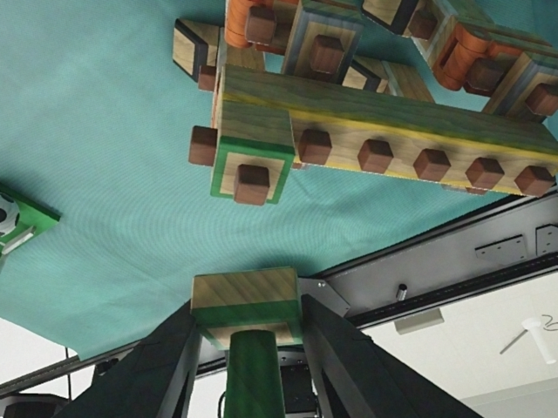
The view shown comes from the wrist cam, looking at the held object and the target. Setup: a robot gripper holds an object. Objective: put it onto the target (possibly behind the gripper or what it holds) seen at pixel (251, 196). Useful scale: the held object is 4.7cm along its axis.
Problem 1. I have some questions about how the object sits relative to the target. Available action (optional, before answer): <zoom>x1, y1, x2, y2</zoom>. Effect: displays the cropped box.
<zoom>110, 88, 440, 418</zoom>
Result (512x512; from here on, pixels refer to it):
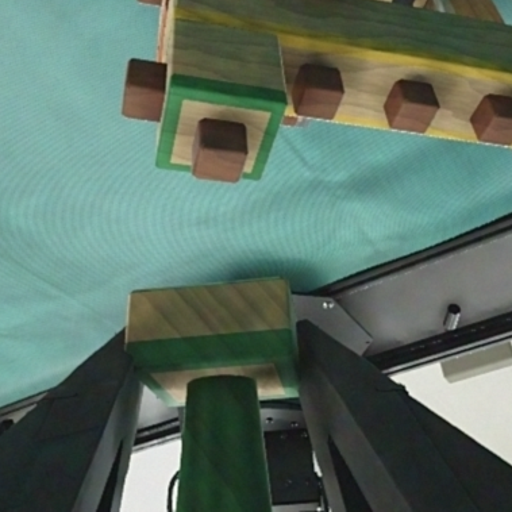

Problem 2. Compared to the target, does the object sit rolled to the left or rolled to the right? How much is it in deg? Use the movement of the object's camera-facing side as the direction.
21 degrees left

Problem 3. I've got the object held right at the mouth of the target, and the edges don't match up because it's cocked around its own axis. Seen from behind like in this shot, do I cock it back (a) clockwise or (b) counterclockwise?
a

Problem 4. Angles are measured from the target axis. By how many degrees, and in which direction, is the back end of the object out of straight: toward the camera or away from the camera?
11°, away from the camera

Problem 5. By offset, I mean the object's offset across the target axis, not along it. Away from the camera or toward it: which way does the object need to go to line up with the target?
away

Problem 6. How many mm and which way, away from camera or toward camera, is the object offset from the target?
2.1 mm toward the camera.

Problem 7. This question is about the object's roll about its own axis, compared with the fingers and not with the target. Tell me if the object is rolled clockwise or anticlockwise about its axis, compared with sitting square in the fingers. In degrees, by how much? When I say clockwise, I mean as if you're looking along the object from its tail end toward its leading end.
13 degrees anticlockwise
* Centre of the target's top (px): (219, 167)
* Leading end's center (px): (220, 309)
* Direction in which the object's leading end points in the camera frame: [-0.05, -0.85, 0.52]
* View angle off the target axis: 46 degrees
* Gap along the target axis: 44.4 mm
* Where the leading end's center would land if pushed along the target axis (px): (217, 162)
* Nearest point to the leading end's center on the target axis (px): (224, 314)
